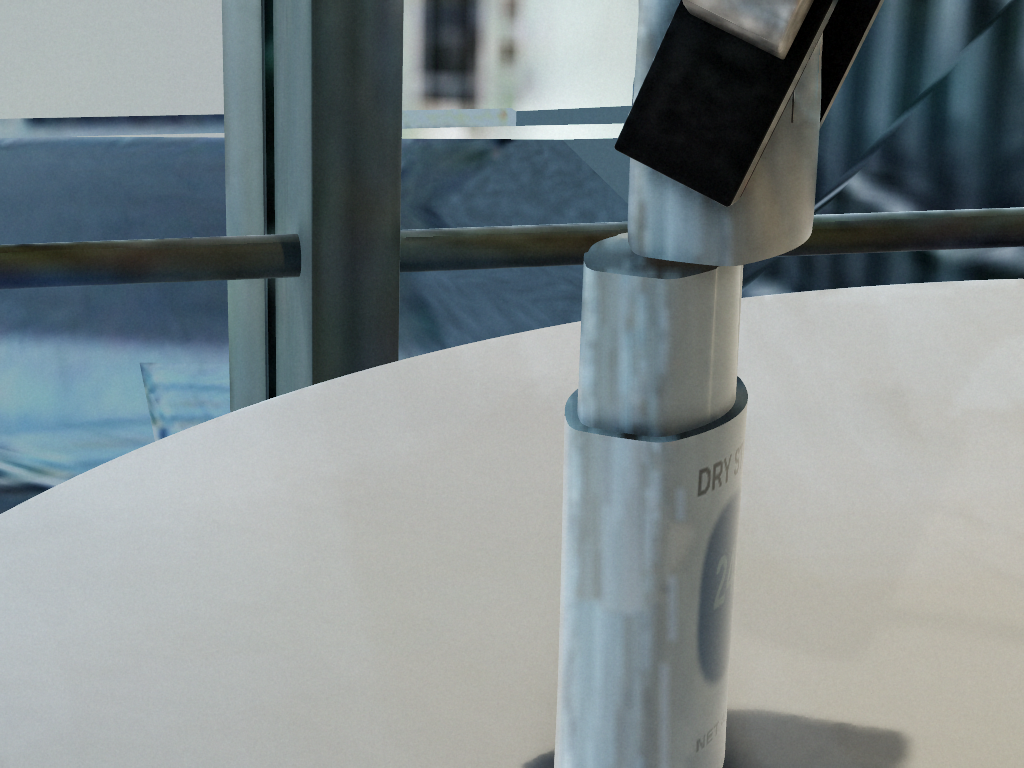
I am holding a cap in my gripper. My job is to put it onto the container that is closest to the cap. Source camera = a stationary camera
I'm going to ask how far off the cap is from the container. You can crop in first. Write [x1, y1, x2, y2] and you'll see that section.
[410, 20, 900, 510]
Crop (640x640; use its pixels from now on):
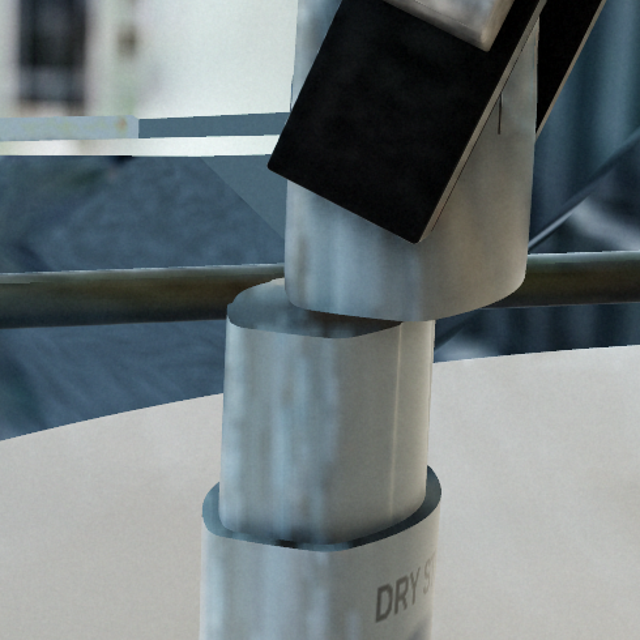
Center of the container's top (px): (333, 300)
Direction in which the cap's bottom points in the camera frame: [-0.02, 0.95, 0.32]
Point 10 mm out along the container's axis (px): (337, 226)
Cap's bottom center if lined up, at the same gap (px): (334, 283)
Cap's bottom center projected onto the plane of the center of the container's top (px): (405, 294)

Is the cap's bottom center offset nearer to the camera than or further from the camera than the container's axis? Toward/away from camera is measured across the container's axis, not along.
Further

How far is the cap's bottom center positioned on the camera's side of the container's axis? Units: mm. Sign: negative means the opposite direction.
-6

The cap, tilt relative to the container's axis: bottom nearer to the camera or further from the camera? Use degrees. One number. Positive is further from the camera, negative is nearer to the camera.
1

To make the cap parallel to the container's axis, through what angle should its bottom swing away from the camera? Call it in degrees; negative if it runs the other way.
-1
